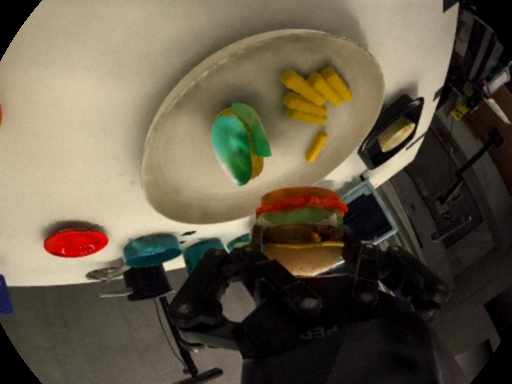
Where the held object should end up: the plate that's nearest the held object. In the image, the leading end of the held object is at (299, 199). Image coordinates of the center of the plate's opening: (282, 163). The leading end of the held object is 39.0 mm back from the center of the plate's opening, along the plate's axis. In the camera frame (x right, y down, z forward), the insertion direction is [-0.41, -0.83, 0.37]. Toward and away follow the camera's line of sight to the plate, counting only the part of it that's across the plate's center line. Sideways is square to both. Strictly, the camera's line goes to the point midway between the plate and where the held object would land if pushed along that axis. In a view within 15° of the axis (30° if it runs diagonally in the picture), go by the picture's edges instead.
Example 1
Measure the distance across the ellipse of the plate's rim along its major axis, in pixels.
265
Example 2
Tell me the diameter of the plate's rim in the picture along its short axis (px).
149
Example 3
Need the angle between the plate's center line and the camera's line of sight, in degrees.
65
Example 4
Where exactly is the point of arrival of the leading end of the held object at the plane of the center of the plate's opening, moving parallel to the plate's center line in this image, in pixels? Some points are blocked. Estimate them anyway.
(279, 164)
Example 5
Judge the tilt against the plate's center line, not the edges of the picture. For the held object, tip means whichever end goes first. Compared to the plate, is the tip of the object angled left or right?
Right.
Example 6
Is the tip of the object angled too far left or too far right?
Too far right
